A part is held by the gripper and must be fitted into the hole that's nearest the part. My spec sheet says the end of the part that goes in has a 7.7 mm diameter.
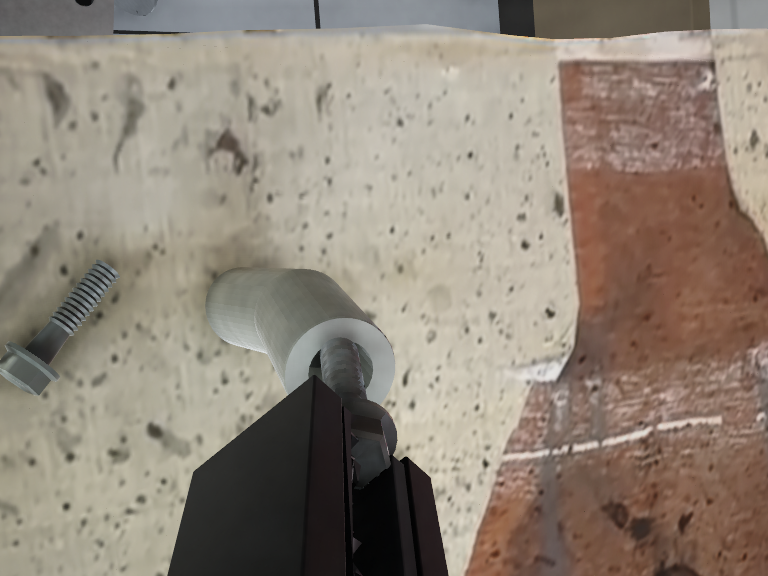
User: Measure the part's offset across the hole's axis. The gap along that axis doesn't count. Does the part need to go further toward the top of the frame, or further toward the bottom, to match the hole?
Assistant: Further toward the bottom

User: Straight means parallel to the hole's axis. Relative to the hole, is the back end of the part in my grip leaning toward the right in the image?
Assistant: No

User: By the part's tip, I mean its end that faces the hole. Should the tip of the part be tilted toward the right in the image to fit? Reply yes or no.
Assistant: no

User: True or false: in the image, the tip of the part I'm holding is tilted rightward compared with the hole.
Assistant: True

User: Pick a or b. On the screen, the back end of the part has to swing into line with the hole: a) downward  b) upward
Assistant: b

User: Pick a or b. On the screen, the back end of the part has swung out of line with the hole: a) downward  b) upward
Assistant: a

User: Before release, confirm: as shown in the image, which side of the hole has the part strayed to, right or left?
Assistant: Left
